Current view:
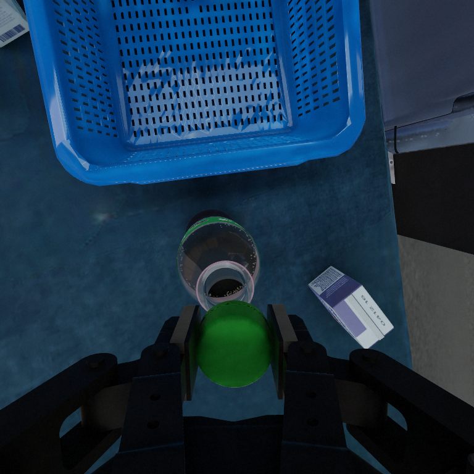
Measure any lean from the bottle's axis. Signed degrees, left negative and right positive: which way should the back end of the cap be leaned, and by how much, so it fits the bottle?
+6°
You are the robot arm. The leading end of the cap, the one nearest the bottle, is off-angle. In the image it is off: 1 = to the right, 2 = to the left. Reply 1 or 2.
1
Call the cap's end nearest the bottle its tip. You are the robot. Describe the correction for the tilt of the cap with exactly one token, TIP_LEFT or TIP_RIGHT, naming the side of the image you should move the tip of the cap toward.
TIP_LEFT
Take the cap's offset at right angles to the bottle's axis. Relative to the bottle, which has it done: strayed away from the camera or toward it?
away
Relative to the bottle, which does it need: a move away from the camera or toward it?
toward
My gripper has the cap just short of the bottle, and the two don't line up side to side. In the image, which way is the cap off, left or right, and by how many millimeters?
Left, 1 mm
